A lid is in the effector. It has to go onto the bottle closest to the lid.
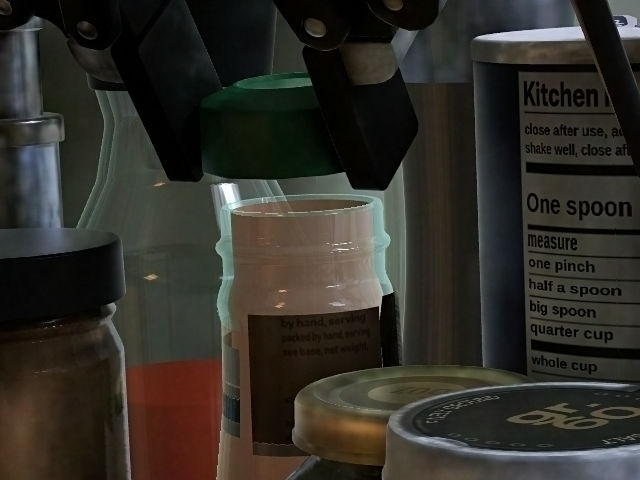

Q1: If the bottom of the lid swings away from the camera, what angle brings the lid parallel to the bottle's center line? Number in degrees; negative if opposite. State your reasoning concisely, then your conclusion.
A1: If it were straight, the lid would be seen about 84° from end-on
It's seen about 80° from end-on
Its back end leans 84 - 80 = 4° toward the camera, so its bottom points away from the camera
Final answer: -4
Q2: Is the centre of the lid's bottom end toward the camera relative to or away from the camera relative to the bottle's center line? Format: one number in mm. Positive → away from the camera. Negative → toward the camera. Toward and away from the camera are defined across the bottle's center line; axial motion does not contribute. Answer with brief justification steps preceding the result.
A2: Bottom at (297, 161), bottle at (301, 203)
Gap along the axis ≈ 9.1 mm
Pushed straight on, it lands at (298, 204)
Its miss has a component of 1.0 px toward the camera
Scale that way ≈ 0.54 px/mm
Offset = 1.0 / 0.54 = 1.9 mm
Final answer: -1.9
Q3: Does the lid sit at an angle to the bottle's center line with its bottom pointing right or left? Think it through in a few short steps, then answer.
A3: Bottom at (297, 161)
10 mm back along its center line: (293, 115)
If it were straight, that would be at (295, 114)
The difference has a component of 1.7 px left
At about 4.71 px/mm, that's 1.7 / 4.71 = 0.4 mm
Its back end leans asin(0.4 / 10) = 2° that way, so its bottom points right
Final answer: Right
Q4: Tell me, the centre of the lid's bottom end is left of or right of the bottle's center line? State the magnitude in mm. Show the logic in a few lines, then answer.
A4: Bottom at (297, 161), bottle at (301, 203)
Gap along the axis ≈ 9.1 mm
Pushed straight on, it lands at (298, 204)
Its miss has a component of 2.3 px left
Scale that way ≈ 4.67 px/mm
Offset = 2.3 / 4.67 = 0.5 mm
Final answer: Left, 0.5 mm
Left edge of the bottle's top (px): (219, 206)
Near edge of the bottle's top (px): (301, 213)
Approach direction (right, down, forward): [0.04, 0.99, 0.13]
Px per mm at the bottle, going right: 4.7
